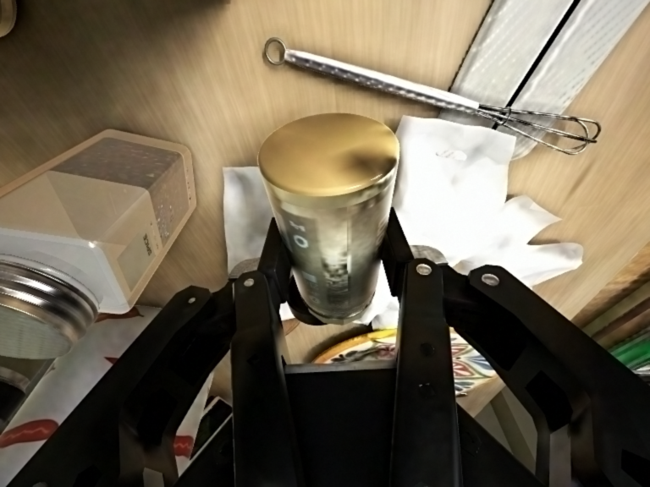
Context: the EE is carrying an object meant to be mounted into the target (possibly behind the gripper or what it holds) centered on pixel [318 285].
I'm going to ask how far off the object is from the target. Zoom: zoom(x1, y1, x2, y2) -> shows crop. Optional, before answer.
zoom(100, 30, 460, 390)
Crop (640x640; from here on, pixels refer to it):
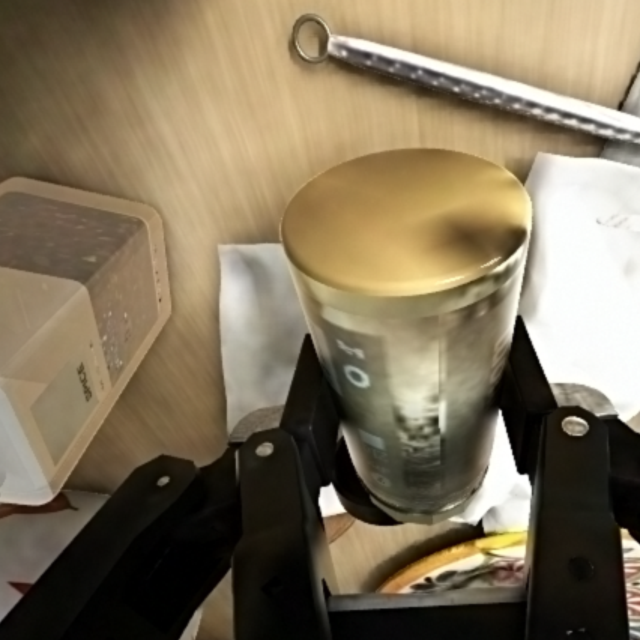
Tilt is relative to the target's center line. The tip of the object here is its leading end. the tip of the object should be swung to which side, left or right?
right
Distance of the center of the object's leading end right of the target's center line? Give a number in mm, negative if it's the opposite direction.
12
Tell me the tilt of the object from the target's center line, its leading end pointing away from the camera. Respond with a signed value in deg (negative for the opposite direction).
13
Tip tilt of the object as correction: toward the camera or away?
As correction, the tip should be tilted 13° toward the camera.
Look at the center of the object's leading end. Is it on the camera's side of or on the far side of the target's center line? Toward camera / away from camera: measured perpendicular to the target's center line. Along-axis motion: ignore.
camera's side
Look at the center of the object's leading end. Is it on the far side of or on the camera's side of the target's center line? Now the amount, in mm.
camera's side, 19 mm
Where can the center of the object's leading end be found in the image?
(422, 465)
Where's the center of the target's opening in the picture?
(388, 455)
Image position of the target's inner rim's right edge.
(443, 443)
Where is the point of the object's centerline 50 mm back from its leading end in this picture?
(415, 380)
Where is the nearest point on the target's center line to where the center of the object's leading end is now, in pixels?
(384, 437)
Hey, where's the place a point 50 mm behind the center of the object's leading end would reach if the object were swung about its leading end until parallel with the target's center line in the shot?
(402, 355)
